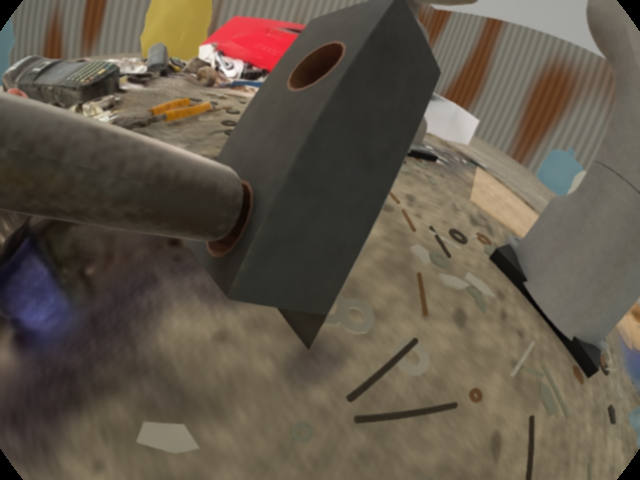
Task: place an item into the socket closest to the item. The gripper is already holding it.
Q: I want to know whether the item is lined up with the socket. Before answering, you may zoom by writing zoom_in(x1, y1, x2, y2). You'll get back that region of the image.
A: zoom_in(0, 50, 350, 400)
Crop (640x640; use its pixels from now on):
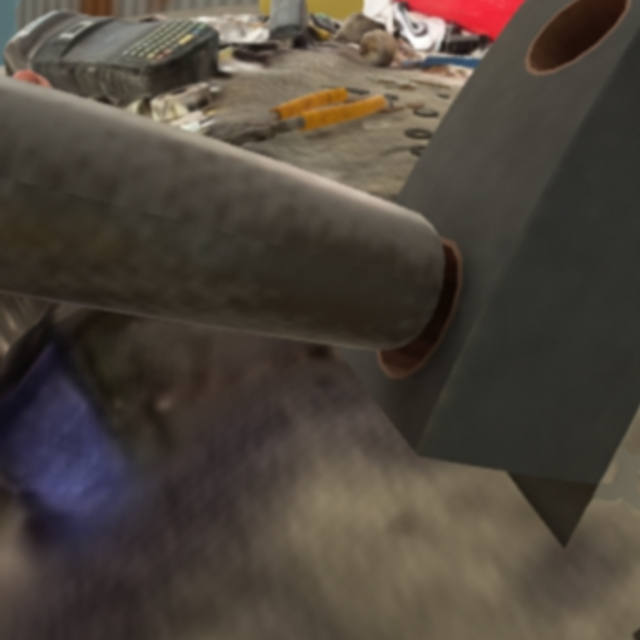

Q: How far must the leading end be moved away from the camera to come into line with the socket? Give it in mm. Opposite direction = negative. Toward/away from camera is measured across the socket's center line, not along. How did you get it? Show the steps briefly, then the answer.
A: Leading end at [403, 282], socket at [414, 306]
Gap along the axis ≈ 4.9 mm
Pushed straight in, it lands at [428, 294]
Its miss has a component of 7.6 px closer to the camera
Scale that way ≈ 2.82 px/mm
Offset = 7.6 / 2.82 = 2.7 mm
=> 2.7

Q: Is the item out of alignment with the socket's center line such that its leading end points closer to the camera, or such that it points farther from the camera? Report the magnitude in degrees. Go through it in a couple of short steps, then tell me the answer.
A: If it were straight, the item would be seen about 65° from end-on
It's seen about 56° from end-on
Its rear end leans 65 - 56 = 9° closer to the camera, so its leading end points farther from the camera
=> farther, 9°

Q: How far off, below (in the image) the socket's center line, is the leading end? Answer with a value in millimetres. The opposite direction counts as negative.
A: -2.6

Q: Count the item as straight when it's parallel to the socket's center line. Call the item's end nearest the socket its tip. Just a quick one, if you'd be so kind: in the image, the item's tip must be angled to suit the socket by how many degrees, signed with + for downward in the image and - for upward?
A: +8°

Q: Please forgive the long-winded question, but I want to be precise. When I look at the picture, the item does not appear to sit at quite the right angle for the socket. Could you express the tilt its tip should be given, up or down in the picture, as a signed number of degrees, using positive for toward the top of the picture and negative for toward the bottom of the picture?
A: -8°

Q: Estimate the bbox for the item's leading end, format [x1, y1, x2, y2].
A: [367, 219, 447, 349]

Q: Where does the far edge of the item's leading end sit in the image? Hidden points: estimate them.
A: [371, 271]

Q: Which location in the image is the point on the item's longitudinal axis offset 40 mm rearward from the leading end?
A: [146, 218]

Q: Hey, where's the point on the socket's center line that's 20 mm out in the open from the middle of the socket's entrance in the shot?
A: [307, 259]

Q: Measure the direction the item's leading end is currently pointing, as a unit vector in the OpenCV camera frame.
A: [0.53, 0.11, 0.84]

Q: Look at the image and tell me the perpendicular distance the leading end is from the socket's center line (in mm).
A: 3.8 mm
